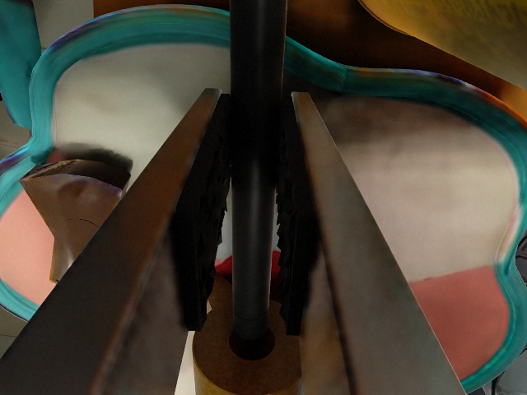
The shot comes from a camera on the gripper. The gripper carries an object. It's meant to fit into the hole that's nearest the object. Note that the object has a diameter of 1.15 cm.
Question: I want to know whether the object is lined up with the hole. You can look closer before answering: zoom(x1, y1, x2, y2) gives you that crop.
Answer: zoom(170, 235, 330, 395)
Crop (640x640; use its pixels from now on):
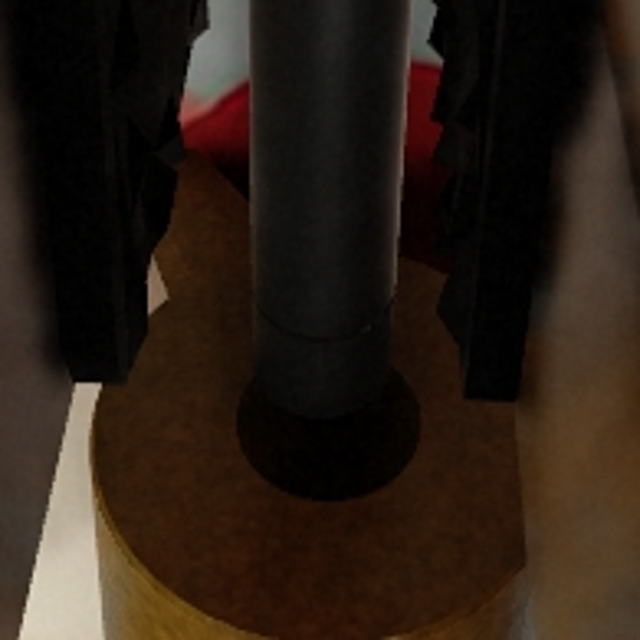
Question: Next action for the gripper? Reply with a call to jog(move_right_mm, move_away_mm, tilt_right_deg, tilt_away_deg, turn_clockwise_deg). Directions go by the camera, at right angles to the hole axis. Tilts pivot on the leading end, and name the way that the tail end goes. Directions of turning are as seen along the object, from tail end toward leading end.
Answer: jog(0.8, -4.6, 1, 1, 0)
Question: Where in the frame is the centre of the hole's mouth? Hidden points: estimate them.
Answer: (328, 418)
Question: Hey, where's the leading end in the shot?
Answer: (321, 363)
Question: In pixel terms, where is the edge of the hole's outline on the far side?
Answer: (331, 344)
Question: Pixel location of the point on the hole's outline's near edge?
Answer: (325, 501)
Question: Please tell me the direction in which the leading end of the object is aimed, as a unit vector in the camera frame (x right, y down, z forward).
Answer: [-0.04, 0.84, 0.54]
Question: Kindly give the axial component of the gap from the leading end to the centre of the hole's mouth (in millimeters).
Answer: 1.1
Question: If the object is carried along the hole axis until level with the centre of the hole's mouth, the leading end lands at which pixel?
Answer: (321, 372)
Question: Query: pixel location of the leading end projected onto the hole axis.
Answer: (329, 410)
